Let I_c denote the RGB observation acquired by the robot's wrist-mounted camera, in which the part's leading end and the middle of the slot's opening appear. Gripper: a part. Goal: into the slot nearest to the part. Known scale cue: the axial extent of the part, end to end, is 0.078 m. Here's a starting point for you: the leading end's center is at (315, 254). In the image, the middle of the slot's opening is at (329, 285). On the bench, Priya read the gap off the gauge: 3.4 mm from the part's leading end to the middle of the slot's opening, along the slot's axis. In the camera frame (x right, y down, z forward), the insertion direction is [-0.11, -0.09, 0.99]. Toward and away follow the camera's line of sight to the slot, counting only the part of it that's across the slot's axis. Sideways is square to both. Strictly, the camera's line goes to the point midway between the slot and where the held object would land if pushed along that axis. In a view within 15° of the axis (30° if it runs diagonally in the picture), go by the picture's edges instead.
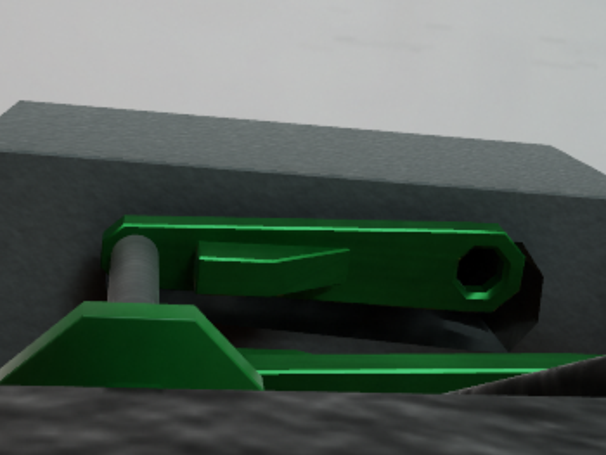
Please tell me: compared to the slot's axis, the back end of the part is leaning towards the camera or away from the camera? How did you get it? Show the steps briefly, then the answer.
Leading end at (315, 254)
30 mm back along its center line: (352, 351)
If it were straight, that would be at (343, 322)
The difference has a component of 31.6 px away from the camera
At about 7.39 px/mm, that's 31.6 / 7.39 = 4.3 mm
Its back end leans asin(4.3 / 30) = 8° that way, so its leading end points towards the camera
Final answer: Away
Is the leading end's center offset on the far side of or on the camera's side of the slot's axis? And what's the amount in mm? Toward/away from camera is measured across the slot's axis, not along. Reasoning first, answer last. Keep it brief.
Leading end at (315, 254), slot at (329, 285)
Gap along the axis ≈ 3.4 mm
Pushed straight in, it lands at (313, 248)
Its miss has a component of 40.7 px towards the camera
Scale that way ≈ 5.94 px/mm
Offset = 40.7 / 5.94 = 6.9 mm
Final answer: 6.9 mm to the camera's side
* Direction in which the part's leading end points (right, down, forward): [-0.15, -0.22, 0.96]
